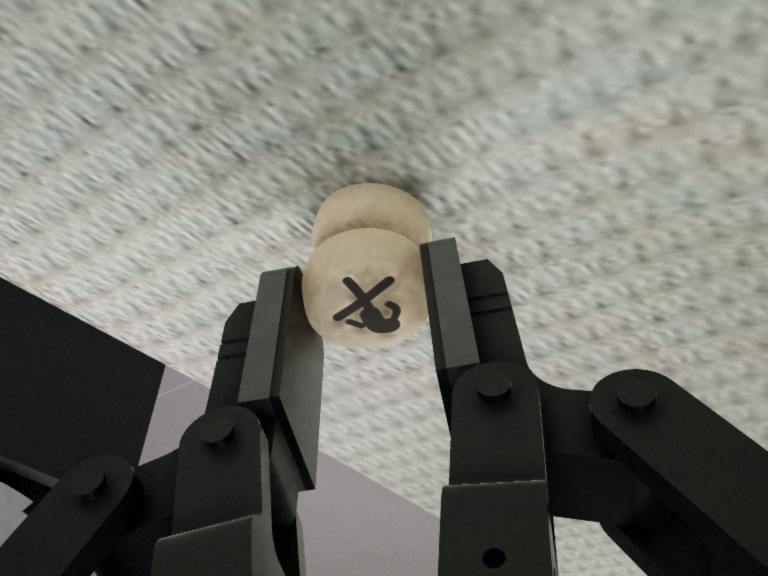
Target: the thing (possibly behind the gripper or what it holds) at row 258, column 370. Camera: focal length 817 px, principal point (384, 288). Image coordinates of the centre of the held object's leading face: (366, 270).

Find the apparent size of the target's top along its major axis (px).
113 px
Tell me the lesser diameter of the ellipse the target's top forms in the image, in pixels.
72 px
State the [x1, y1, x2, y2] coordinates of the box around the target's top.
[313, 219, 426, 292]
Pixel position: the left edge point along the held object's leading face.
(304, 269)
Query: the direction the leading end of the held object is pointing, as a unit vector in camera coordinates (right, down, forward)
[-0.06, -0.71, 0.70]
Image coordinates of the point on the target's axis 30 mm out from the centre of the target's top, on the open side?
(356, 383)
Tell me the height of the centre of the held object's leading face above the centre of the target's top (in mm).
8.0 mm
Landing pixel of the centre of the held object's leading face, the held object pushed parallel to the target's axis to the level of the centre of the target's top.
(369, 239)
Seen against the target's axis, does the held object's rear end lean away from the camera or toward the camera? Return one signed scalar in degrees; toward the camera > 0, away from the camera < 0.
8
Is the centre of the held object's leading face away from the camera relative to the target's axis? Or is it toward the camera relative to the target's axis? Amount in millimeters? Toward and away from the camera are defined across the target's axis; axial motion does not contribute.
Toward, 5.8 mm
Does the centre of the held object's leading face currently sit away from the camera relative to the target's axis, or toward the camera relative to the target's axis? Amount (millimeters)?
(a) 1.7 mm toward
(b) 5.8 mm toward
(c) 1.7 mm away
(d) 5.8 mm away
b
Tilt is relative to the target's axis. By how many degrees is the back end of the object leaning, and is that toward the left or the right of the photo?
7°, toward the right.
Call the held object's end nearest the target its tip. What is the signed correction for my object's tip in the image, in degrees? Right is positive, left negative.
7°
